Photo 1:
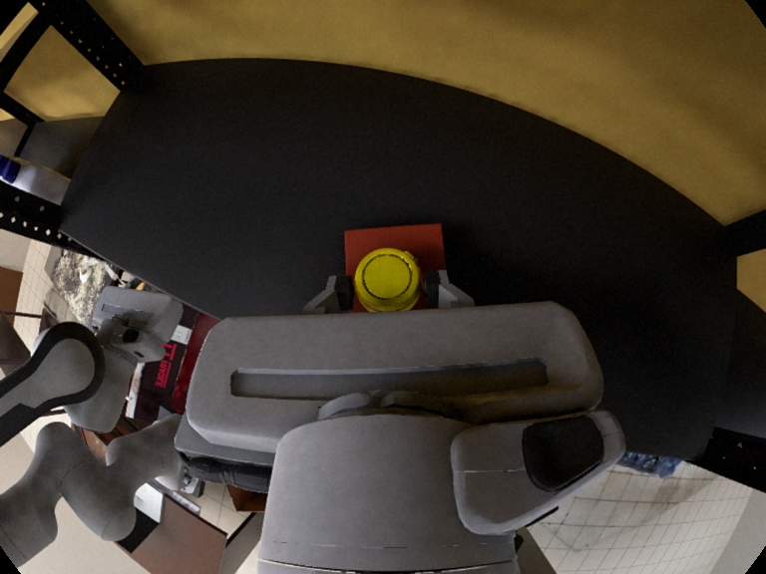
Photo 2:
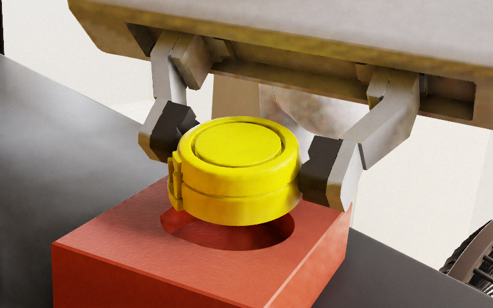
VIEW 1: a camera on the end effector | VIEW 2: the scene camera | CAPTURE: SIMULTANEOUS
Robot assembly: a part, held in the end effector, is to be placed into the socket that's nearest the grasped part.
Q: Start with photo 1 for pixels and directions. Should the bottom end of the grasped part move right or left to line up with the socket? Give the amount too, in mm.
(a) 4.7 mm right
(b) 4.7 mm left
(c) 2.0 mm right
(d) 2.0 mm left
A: c

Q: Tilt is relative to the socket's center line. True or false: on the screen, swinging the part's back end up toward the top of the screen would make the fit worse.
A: True

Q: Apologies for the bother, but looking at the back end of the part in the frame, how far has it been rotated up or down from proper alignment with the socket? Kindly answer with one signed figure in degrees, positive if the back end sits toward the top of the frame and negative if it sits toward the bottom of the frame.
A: +11°

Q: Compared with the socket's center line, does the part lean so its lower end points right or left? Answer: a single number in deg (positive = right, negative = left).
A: 1
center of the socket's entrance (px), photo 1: (393, 286)
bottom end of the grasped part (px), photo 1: (389, 284)
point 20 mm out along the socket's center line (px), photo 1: (392, 281)
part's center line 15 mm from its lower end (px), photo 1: (388, 276)
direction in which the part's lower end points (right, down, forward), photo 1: [0.07, 0.34, 0.94]
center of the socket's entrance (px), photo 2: (227, 219)
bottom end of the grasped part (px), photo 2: (235, 189)
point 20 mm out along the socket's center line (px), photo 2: (231, 166)
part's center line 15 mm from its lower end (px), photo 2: (234, 151)
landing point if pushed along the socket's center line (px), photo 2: (233, 220)
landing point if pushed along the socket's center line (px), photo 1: (390, 287)

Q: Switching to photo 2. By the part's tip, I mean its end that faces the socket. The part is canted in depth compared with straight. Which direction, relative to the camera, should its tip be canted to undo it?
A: Toward the camera

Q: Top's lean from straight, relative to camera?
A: 10° toward the camera.
